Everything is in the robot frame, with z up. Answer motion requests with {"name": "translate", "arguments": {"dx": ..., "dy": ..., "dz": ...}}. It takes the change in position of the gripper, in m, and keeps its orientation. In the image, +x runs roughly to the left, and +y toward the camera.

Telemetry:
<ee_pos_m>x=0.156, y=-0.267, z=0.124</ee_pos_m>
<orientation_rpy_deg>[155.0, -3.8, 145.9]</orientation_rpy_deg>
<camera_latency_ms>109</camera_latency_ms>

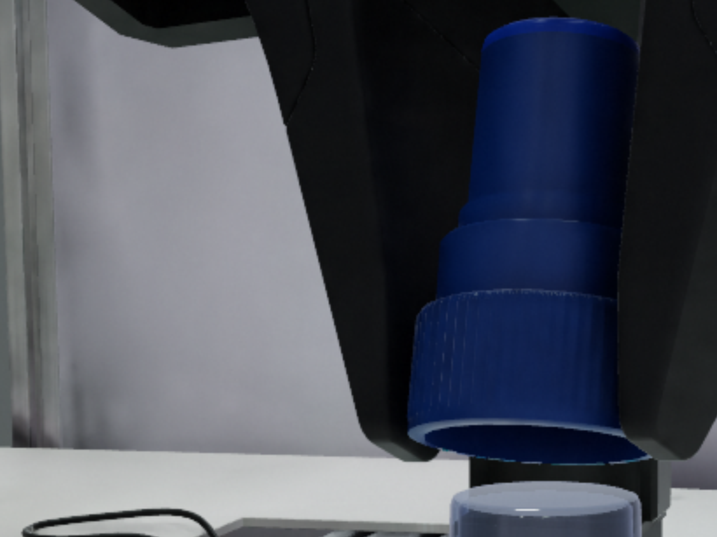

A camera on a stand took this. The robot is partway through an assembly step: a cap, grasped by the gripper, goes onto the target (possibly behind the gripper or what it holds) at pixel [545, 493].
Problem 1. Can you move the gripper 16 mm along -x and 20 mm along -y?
{"name": "translate", "arguments": {"dx": -0.016, "dy": -0.020, "dz": 0.000}}
